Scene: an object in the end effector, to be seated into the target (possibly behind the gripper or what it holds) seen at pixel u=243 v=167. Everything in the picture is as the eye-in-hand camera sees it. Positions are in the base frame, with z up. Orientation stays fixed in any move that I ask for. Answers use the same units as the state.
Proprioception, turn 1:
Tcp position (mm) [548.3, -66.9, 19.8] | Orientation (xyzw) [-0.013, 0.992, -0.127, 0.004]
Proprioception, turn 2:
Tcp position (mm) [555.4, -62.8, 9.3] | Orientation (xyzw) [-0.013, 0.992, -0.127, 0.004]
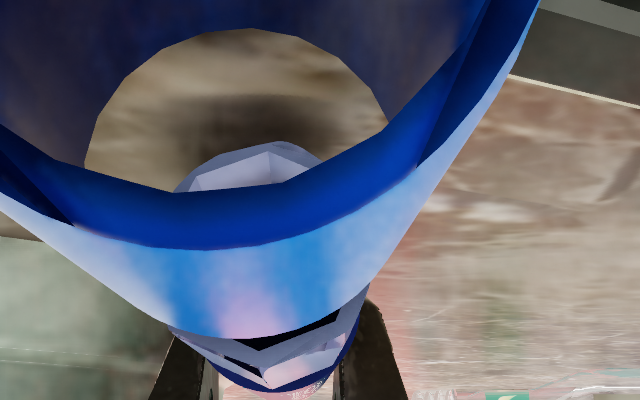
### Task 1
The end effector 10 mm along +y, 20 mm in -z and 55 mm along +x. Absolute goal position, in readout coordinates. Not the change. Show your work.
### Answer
Now at [555.4, -62.8, 9.3]
Move by [55.0, 10.0, -20.0]
x: 555.4 + 55.0 = 610.4
y: -62.8 + 10.0 = -52.8
z: 9.3 - 20.0 = -10.7
Answer: [610.4, -52.8, -10.7]

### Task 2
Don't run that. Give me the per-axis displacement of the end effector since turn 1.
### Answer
[7.1, 4.1, -10.5]
